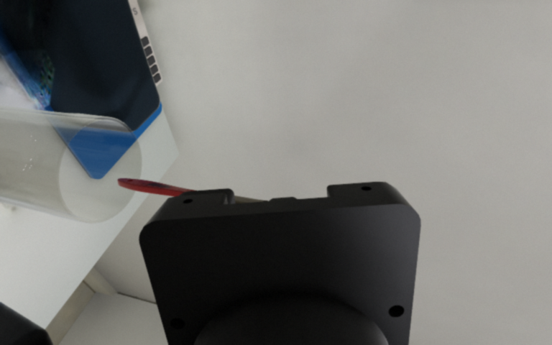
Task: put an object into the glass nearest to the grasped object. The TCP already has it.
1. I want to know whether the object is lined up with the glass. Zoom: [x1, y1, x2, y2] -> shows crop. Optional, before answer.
[10, 70, 190, 250]
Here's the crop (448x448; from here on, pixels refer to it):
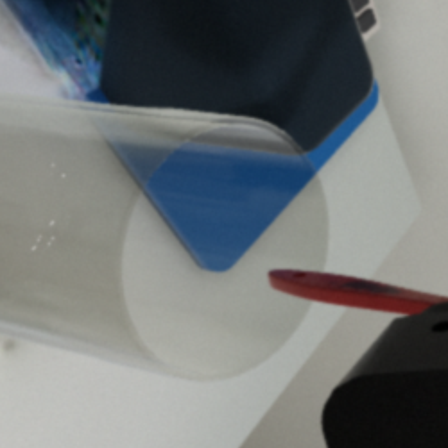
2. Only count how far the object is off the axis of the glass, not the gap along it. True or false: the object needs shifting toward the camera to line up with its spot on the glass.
True
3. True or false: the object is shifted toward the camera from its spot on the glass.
False
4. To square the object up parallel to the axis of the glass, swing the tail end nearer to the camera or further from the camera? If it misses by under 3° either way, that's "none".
further
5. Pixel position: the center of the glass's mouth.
[240, 251]
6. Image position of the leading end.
[271, 277]
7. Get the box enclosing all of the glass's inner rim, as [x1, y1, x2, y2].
[124, 125, 325, 375]
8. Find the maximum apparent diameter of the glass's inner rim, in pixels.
255 px
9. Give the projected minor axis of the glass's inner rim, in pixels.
195 px
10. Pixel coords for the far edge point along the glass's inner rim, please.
[322, 267]
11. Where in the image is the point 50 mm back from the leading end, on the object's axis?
[381, 297]
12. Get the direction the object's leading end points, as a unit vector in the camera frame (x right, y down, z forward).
[-0.88, -0.10, 0.46]
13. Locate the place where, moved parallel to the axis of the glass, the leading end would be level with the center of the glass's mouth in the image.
[258, 275]
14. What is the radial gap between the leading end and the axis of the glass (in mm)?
11.9 mm
